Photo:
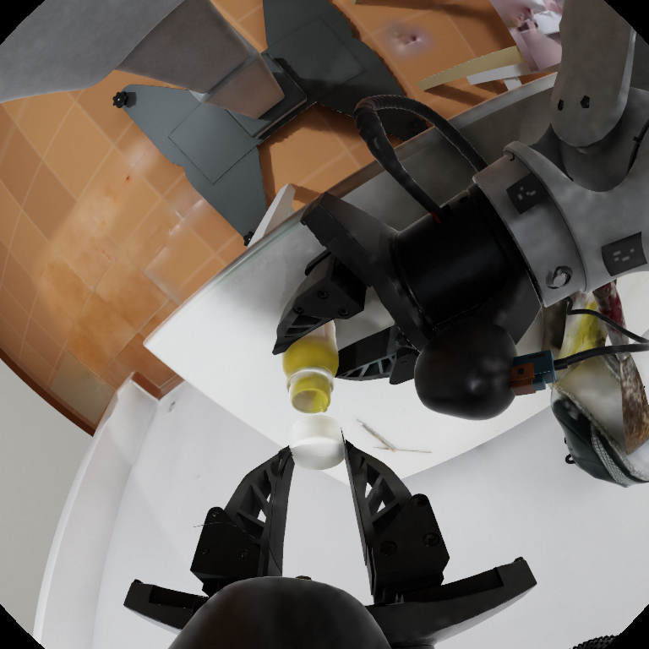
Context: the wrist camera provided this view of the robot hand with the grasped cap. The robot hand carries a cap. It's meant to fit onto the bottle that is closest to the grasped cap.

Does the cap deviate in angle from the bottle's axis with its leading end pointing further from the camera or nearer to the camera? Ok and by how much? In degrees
7° further

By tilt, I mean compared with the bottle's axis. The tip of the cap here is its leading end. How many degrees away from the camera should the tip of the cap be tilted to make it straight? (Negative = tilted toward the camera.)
-7°
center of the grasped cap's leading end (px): (317,433)
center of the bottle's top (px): (311,403)
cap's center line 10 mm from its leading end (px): (317,446)
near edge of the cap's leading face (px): (316,414)
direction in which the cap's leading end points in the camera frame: [-0.04, -0.48, 0.88]
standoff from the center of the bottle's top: 23 mm
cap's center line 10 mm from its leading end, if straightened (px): (317,447)
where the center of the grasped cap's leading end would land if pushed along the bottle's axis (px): (316,403)
